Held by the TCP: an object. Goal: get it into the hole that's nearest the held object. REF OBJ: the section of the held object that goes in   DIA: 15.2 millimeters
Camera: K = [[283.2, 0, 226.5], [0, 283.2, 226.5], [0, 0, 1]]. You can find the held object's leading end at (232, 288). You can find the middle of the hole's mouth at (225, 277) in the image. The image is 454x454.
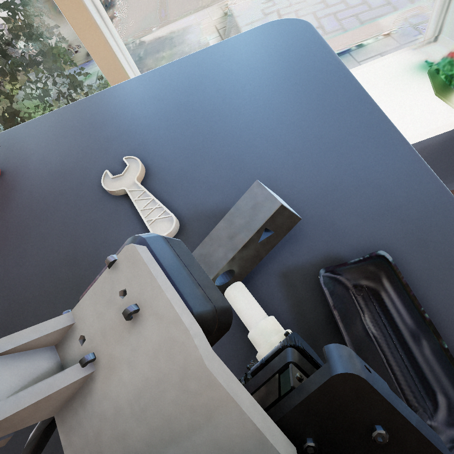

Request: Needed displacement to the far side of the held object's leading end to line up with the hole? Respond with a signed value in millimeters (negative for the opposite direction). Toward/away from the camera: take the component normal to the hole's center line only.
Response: -2.0

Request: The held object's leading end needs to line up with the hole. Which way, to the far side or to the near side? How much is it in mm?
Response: 2.0 mm to the near side
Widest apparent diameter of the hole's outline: 23 px
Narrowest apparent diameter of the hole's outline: 10 px
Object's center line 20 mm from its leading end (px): (249, 311)
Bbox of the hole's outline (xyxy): [215, 269, 235, 285]
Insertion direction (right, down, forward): [-0.53, -0.65, 0.55]
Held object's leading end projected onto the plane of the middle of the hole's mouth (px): (225, 278)
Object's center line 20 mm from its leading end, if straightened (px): (249, 311)
